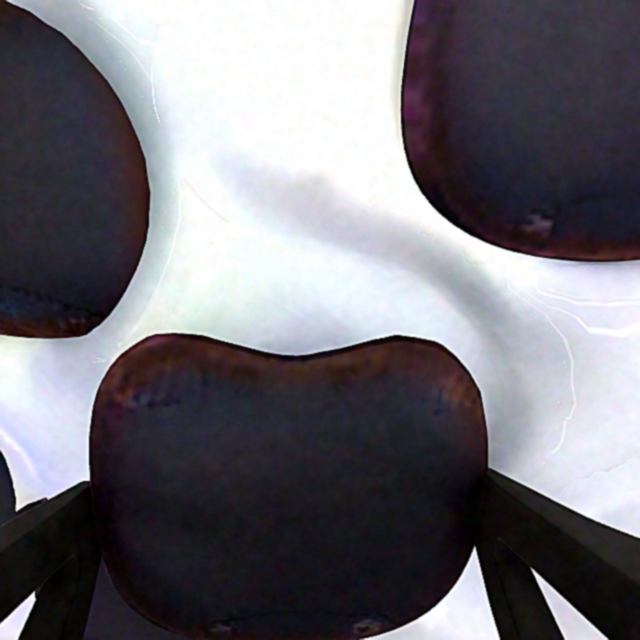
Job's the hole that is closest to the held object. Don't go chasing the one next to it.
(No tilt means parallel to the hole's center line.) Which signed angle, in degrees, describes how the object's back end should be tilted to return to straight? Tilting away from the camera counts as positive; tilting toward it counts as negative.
+5°
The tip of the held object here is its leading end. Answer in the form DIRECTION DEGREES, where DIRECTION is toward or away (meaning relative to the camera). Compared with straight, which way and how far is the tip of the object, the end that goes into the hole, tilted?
away 5
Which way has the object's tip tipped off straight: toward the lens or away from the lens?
Away from the lens, by 5°.
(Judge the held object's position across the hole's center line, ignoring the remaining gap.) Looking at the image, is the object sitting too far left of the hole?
Yes
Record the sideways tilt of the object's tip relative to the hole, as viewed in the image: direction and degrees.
Left, 10°
